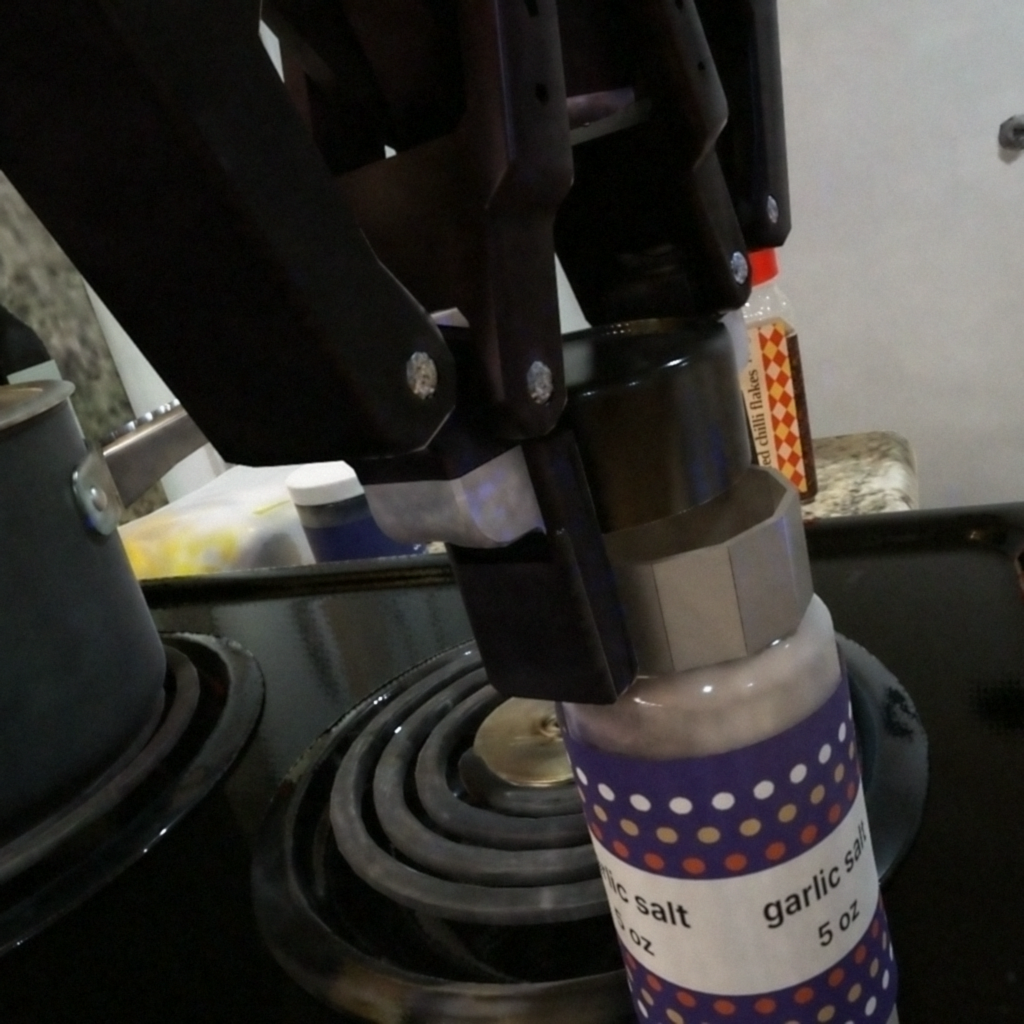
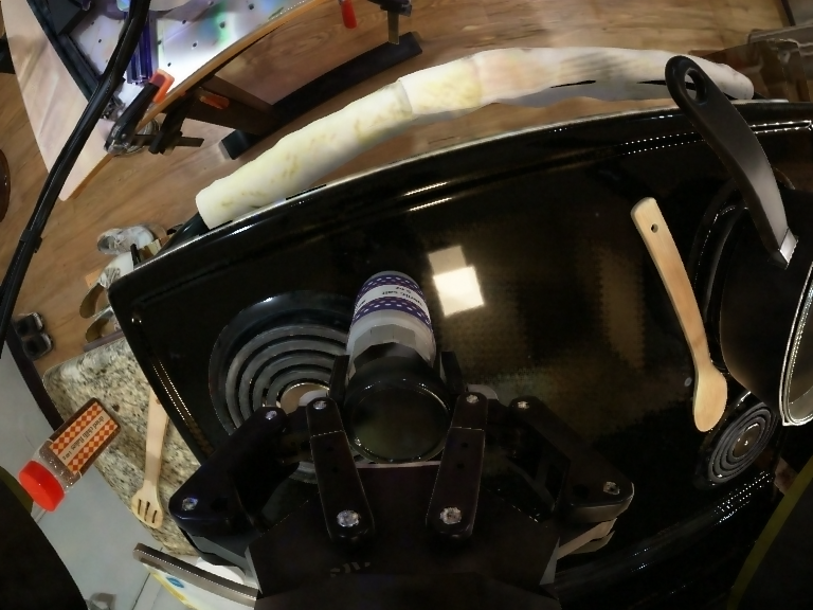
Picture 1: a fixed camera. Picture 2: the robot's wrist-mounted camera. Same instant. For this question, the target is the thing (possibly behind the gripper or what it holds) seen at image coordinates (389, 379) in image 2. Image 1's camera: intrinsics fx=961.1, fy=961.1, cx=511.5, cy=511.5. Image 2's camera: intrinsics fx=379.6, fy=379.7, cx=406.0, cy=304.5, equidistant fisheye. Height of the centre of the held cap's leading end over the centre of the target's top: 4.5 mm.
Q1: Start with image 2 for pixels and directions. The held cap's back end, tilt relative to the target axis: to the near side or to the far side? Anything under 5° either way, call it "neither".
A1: neither
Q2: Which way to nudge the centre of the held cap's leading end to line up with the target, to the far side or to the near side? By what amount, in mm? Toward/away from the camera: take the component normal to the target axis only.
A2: 8.0 mm to the near side
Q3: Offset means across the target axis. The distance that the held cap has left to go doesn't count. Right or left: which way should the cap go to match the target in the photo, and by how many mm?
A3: Left, 2.7 mm
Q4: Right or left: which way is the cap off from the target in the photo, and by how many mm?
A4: Right, 2.7 mm
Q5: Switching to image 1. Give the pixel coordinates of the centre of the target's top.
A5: (662, 508)
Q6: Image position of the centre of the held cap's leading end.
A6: (602, 487)
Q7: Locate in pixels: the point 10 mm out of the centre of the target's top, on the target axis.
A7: (649, 446)
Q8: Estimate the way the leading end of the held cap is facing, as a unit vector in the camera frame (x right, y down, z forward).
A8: [0.23, 0.91, 0.34]
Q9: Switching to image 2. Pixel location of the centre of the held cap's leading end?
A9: (396, 399)
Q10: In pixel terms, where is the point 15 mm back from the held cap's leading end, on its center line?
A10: (396, 419)
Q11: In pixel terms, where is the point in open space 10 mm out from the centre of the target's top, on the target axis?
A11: (389, 390)
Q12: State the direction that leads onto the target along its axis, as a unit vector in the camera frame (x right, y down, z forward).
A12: [-0.04, -0.33, 0.94]
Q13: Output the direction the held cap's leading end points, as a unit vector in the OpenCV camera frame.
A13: [-0.04, -0.31, 0.95]
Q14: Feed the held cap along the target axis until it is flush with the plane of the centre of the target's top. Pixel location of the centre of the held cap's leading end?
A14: (396, 394)
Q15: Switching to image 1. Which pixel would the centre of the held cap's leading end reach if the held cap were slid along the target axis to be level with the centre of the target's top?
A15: (608, 514)
